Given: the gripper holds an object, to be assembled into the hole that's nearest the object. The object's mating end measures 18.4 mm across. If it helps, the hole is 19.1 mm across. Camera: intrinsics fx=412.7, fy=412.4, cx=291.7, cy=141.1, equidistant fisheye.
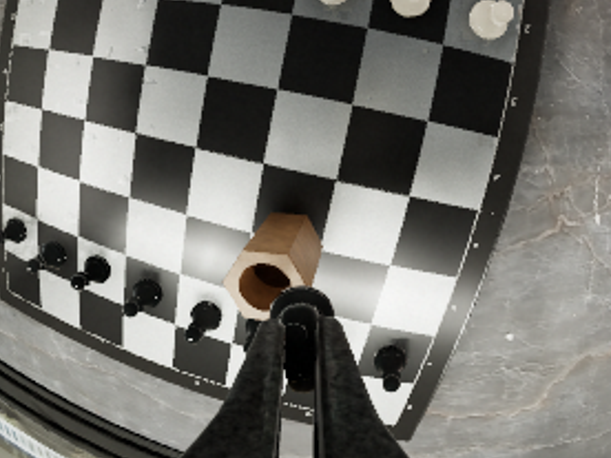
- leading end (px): x=302, y=310
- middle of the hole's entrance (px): x=264, y=288
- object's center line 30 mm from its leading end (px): x=299, y=376
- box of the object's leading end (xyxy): [271, 283, 332, 335]
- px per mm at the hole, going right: 2.9
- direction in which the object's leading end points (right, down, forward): [0.04, -0.14, 0.99]
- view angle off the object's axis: 31°
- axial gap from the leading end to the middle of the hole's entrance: 21.1 mm
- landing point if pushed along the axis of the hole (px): x=311, y=278
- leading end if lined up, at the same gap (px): x=248, y=319
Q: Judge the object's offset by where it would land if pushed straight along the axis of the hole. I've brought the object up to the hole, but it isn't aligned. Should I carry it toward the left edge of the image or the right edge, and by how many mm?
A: The left edge, 13.4 mm
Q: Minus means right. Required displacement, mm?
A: 13.4 mm
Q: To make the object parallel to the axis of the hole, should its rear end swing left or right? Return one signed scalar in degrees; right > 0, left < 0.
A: -7
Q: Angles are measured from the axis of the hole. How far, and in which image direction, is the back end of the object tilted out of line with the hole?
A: 7° to the right
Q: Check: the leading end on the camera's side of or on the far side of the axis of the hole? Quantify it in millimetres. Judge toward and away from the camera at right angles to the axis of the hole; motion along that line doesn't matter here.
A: camera's side, 10.1 mm
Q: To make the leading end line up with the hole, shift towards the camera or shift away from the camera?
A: away
